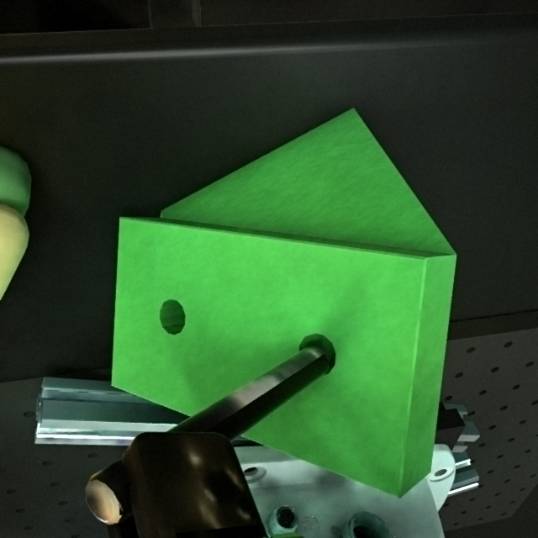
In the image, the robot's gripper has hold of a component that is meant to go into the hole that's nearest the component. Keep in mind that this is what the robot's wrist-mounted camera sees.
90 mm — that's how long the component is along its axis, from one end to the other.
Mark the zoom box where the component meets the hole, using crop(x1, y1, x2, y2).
crop(240, 270, 360, 390)
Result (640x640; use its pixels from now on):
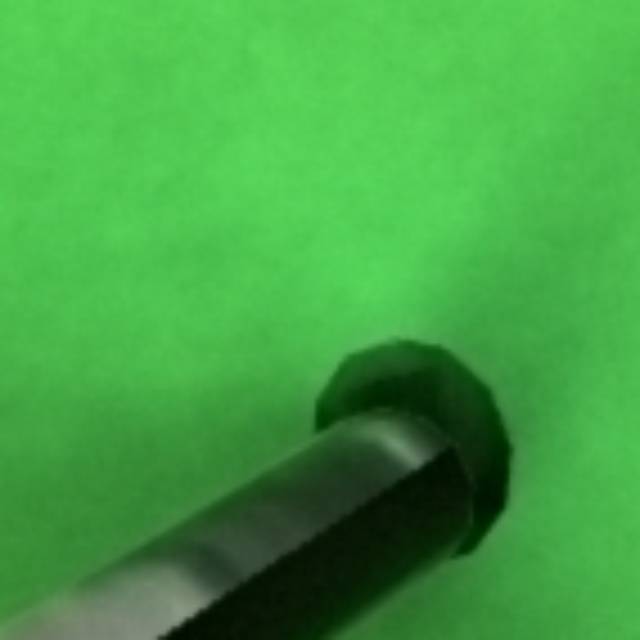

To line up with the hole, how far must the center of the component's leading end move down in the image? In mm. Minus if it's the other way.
-1.6

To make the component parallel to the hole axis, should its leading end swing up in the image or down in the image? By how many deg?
down, 8°

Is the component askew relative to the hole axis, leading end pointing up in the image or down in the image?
up

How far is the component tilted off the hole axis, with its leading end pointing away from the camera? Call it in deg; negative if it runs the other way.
4

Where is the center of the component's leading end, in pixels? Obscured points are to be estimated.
(409, 480)

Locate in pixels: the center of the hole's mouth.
(409, 452)

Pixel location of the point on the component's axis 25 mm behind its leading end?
(193, 623)

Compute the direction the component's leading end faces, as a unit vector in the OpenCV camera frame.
[0.50, -0.16, 0.85]

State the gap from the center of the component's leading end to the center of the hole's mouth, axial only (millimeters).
1.2 mm

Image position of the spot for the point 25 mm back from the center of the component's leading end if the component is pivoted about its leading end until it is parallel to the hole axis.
(146, 565)

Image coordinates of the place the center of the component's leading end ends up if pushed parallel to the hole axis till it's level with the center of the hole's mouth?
(420, 477)
